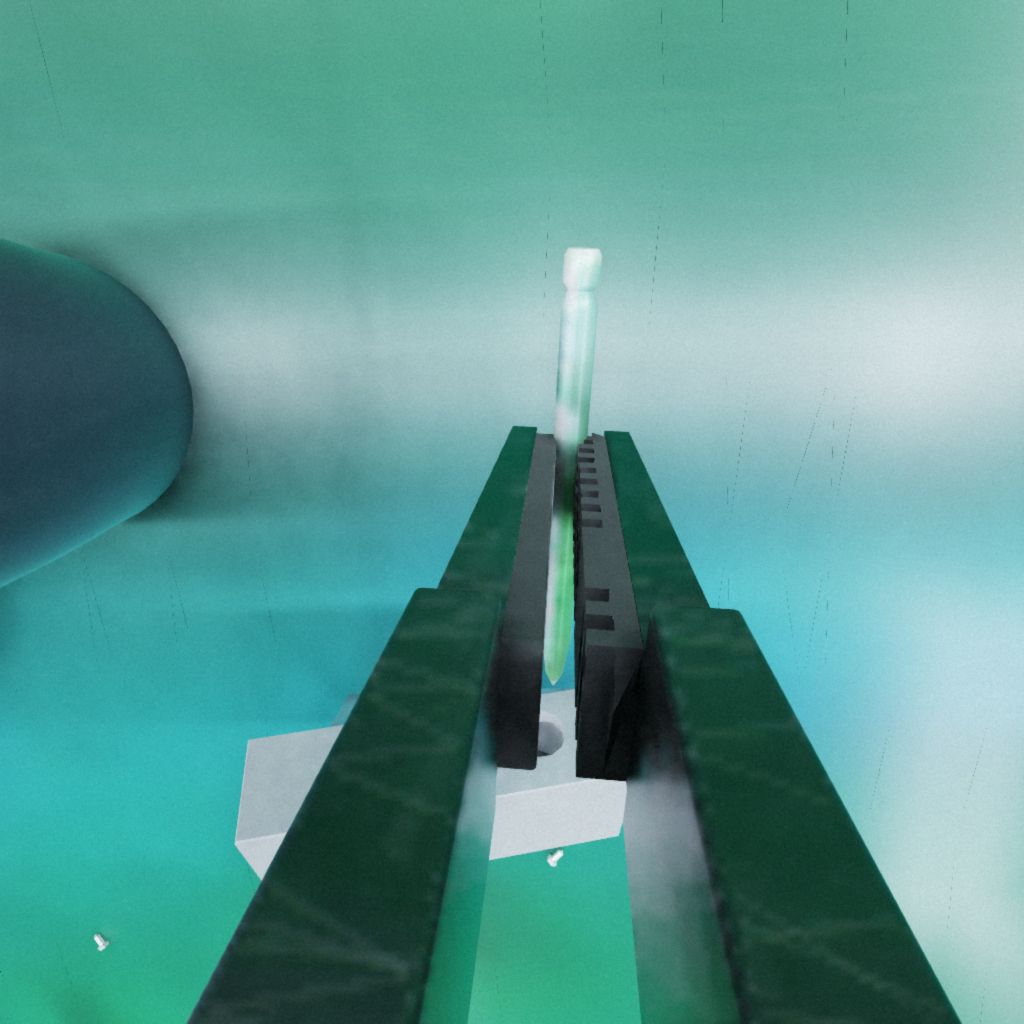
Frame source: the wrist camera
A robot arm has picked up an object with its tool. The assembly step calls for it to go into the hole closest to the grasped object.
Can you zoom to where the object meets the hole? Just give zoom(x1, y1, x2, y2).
zoom(440, 470, 770, 800)
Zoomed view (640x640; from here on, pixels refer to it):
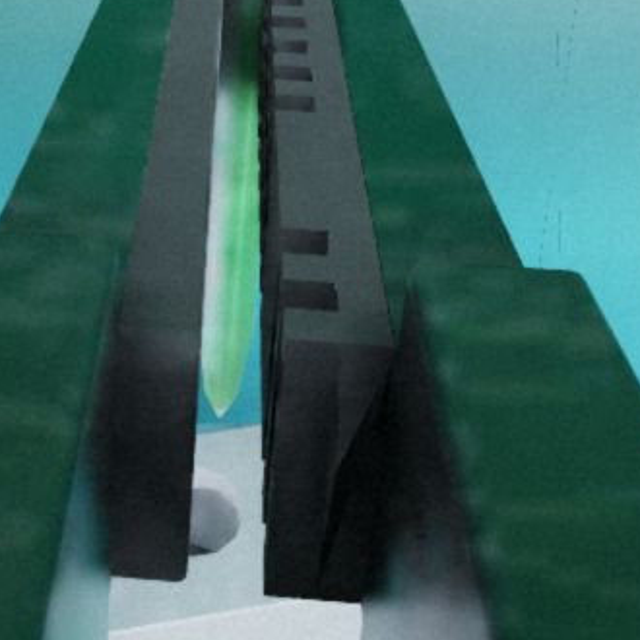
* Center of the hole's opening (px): (194, 509)
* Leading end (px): (219, 418)
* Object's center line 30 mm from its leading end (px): (240, 118)
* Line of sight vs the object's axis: 49.7°
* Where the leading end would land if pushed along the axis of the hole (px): (211, 513)
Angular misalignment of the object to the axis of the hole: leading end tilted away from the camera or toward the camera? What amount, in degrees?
Toward, 17.4°
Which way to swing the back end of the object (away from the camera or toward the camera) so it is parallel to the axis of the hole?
Toward
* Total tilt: 17.4°
